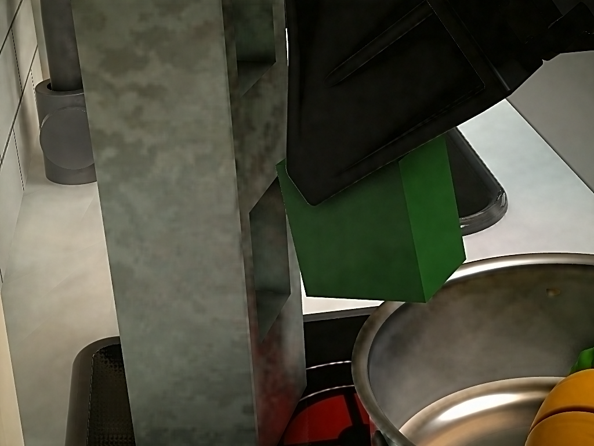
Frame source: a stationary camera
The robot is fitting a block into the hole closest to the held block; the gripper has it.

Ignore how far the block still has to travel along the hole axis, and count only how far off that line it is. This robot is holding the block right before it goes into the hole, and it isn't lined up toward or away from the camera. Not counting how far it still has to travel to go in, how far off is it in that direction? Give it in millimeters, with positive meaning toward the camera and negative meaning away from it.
+17.9 mm
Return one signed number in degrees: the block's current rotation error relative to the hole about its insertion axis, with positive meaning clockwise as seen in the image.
2
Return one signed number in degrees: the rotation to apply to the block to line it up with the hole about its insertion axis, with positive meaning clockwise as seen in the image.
-2
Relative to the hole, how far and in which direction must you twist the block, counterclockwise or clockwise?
Twist it 2° counterclockwise.
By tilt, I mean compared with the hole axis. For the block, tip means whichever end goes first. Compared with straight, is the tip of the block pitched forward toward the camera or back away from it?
The tip is pitched back away from the camera.
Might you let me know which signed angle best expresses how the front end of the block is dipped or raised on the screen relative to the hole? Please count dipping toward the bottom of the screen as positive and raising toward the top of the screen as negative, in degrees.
+3°
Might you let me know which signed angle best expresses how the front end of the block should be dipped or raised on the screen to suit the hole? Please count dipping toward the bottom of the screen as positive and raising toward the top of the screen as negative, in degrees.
-3°
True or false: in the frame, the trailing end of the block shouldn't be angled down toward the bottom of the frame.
False
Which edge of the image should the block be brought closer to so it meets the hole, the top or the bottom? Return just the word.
bottom
